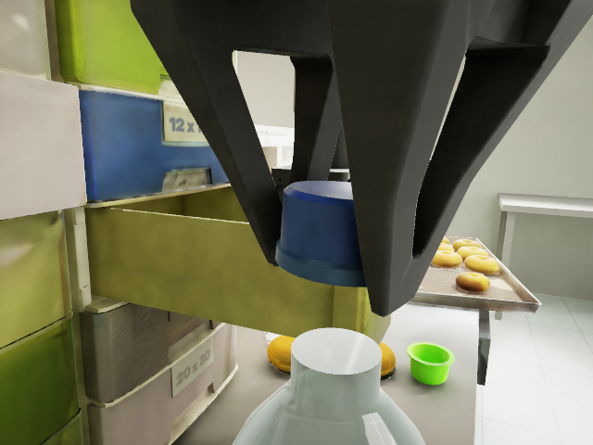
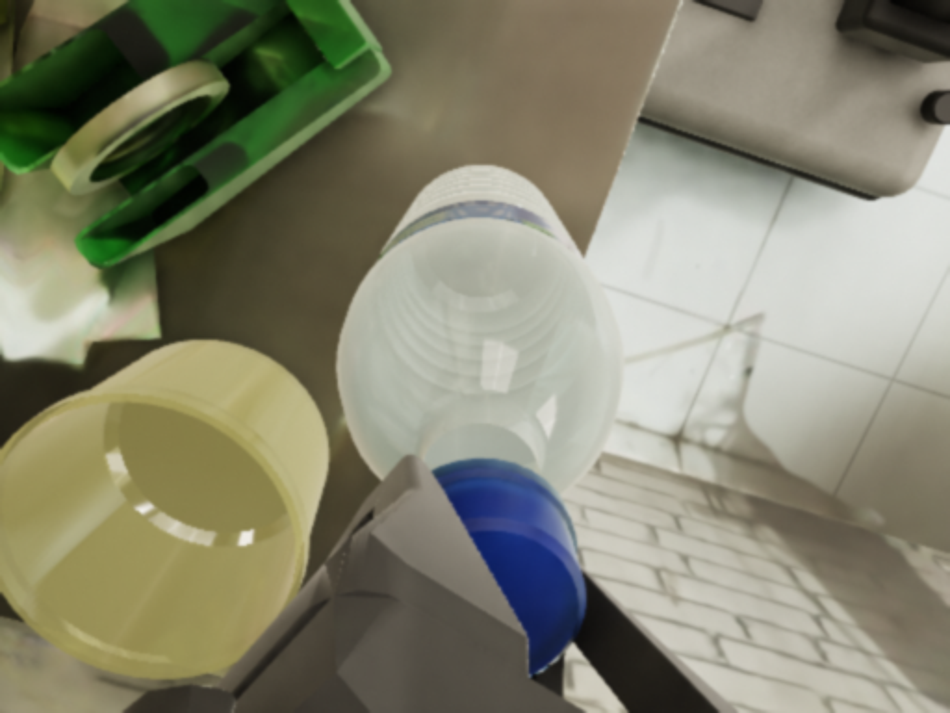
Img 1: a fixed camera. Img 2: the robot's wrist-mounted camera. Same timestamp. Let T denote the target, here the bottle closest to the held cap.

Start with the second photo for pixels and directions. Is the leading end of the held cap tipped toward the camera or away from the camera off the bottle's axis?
Toward
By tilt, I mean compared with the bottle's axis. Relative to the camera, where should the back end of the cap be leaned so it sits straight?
Toward the camera
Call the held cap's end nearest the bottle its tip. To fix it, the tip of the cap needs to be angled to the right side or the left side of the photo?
It needs to be angled to the right side.
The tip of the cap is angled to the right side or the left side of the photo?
It is angled to the left side.
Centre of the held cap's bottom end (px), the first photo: (339, 261)
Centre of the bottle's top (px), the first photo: (336, 348)
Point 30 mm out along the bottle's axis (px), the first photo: (340, 248)
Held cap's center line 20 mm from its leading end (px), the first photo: (347, 189)
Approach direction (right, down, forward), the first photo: [-0.02, 0.98, 0.20]
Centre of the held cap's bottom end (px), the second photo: (479, 543)
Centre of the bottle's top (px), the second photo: (480, 478)
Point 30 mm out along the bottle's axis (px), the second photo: (479, 553)
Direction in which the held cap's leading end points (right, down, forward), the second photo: [-0.05, -0.33, 0.94]
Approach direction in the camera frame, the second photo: [0.01, -0.31, 0.95]
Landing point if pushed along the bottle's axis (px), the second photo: (479, 479)
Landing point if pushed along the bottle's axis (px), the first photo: (335, 349)
